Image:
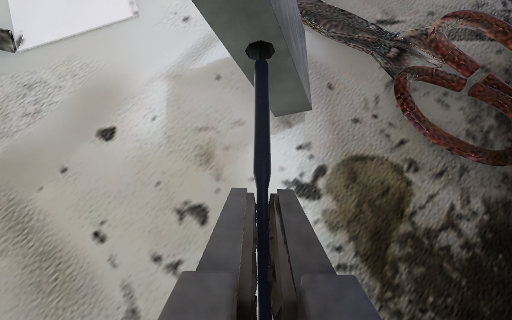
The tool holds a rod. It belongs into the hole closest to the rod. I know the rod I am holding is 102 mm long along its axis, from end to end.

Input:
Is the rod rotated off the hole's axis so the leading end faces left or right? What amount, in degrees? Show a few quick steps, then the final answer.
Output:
Leading end at [261, 64]
50 mm back along its center line: [263, 185]
If it were straight, that would be at [265, 198]
The difference has a component of 1.9 px left
At about 3.38 px/mm, that's 1.9 / 3.38 = 0.6 mm
Its rear end leans asin(0.6 / 50) = 1° that way, so its leading end points right
Final answer: Right, 1°
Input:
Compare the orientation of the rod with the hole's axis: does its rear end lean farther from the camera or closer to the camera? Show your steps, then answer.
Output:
If it were straight, the rod would be seen about 53° from end-on
It's seen about 39° from end-on
Its rear end leans 53 - 39 = 14° closer to the camera, so its leading end points farther from the camera
Final answer: Closer
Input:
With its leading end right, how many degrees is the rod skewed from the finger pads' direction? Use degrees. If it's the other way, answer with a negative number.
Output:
-1
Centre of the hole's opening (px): [260, 51]
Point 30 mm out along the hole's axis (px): [262, 123]
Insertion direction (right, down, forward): [-0.02, -0.96, 0.29]
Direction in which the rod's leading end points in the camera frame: [0.00, -0.85, 0.52]
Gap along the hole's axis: 5.5 mm
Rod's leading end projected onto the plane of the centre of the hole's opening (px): [261, 52]
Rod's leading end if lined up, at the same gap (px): [260, 63]
